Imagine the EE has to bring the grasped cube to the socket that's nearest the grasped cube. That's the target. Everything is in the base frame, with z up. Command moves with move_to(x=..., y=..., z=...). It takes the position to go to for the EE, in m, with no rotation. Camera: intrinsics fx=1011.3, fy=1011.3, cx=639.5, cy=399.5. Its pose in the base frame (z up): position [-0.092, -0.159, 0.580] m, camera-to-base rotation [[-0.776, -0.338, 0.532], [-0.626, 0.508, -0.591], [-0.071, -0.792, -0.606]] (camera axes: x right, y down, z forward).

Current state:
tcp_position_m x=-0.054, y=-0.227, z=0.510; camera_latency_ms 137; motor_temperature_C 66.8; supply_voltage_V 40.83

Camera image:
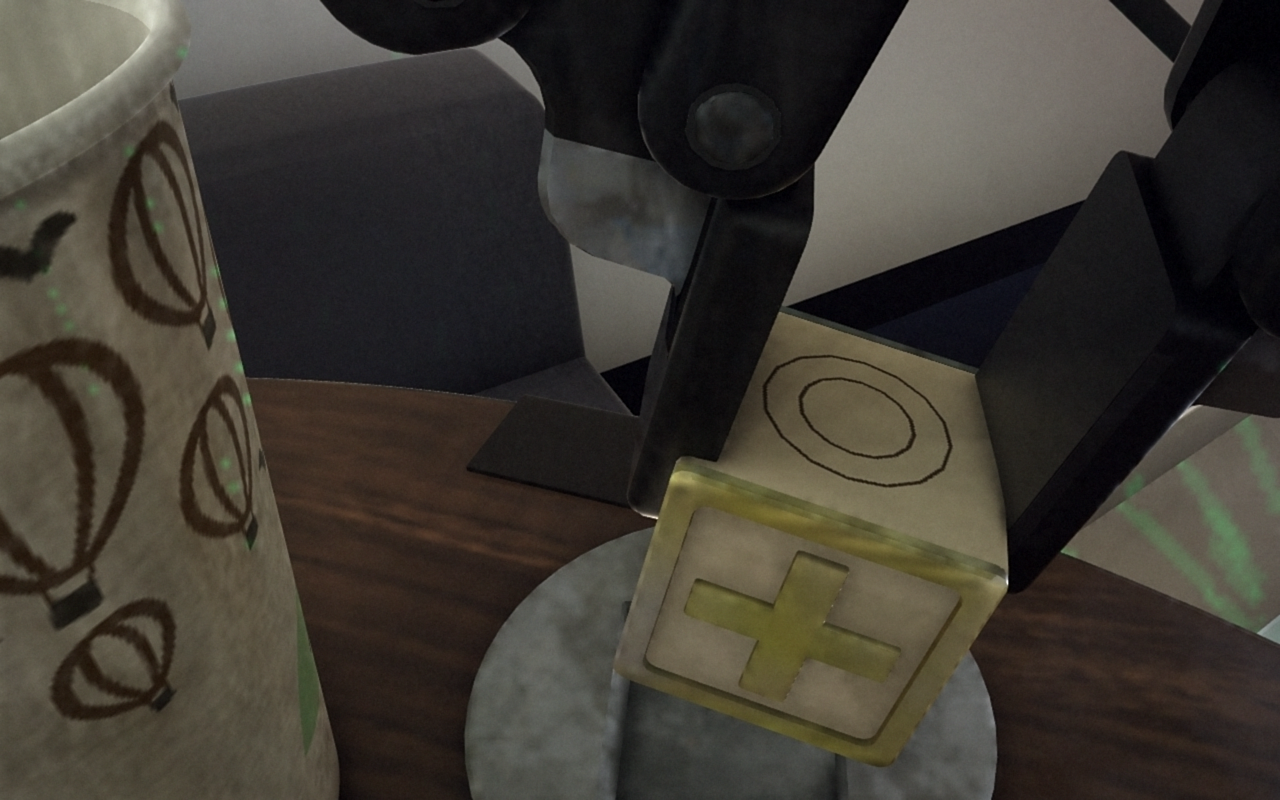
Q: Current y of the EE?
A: -0.227 m
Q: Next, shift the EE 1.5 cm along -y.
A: move_to(x=-0.054, y=-0.242, z=0.510)
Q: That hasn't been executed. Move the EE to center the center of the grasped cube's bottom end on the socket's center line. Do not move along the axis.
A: move_to(x=-0.043, y=-0.233, z=0.510)
